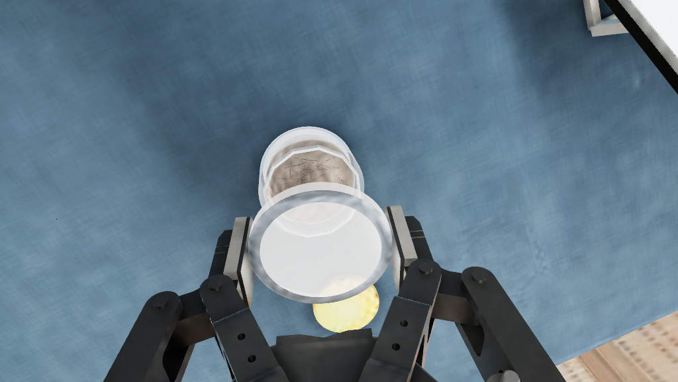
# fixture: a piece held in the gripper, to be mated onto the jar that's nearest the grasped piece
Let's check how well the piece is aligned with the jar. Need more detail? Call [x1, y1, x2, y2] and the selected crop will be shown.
[180, 70, 430, 320]
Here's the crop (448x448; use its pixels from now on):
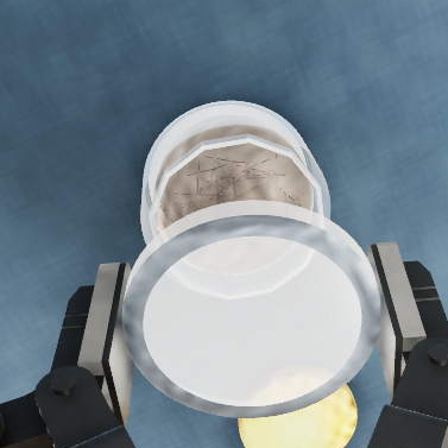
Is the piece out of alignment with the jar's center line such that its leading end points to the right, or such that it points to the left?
right
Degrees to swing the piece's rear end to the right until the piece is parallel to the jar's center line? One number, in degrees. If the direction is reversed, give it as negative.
+6
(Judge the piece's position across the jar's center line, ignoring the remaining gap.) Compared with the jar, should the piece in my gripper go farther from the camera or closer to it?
It should go farther from the camera.
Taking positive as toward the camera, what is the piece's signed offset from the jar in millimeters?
+3.3 mm
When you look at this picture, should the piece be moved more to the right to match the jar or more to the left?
right
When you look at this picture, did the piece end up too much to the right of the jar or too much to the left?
left
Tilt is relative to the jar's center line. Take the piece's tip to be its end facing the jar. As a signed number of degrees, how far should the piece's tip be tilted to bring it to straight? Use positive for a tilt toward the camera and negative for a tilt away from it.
-6°
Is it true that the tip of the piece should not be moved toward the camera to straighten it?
Yes
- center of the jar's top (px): (238, 222)
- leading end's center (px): (252, 308)
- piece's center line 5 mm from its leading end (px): (253, 321)
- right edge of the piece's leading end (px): (376, 287)
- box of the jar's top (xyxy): [148, 138, 325, 300]
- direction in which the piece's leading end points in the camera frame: [-0.07, -0.52, 0.85]
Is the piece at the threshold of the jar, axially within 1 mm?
no
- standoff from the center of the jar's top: 57.0 mm
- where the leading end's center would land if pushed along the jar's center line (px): (231, 214)
